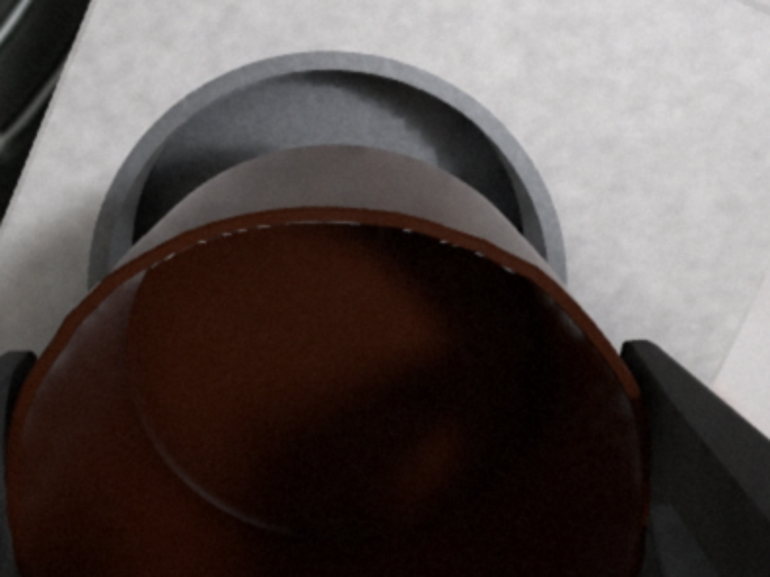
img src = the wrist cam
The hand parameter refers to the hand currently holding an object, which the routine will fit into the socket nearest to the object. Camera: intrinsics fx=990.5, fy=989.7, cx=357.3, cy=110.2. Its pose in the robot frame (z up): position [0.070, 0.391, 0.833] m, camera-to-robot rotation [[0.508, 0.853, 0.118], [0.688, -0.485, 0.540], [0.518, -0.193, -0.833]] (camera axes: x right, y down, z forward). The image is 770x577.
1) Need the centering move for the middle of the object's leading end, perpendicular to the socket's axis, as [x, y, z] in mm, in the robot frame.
[-4.1, 1.1, 0.8]

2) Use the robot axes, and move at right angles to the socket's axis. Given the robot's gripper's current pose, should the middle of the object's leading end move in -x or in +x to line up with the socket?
-x

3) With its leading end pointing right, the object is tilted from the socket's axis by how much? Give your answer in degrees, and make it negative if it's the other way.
1

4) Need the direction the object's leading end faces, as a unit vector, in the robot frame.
[-0.12, 0.65, -0.75]

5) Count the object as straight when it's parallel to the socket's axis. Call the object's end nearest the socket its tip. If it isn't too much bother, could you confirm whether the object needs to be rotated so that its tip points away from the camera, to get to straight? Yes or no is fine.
Yes

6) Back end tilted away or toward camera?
away

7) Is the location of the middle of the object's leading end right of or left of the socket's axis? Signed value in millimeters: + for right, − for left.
0.9

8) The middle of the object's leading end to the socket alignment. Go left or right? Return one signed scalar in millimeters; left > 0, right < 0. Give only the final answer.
0.9

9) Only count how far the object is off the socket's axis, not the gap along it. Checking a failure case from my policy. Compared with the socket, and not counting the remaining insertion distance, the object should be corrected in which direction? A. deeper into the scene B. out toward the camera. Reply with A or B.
B

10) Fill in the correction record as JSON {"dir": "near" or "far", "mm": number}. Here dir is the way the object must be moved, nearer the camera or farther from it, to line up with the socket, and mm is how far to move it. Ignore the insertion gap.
{"dir": "near", "mm": 4.2}
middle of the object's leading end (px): (336, 347)
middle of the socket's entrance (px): (328, 290)
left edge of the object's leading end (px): (119, 347)
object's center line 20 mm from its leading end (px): (332, 439)
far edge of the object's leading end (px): (337, 530)
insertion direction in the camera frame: [-0.03, -0.12, 0.99]
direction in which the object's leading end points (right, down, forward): [0.00, -0.27, 0.96]
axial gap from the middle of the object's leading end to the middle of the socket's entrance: 10.8 mm
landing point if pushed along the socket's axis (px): (335, 319)
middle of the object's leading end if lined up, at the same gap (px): (328, 315)
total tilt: 9°
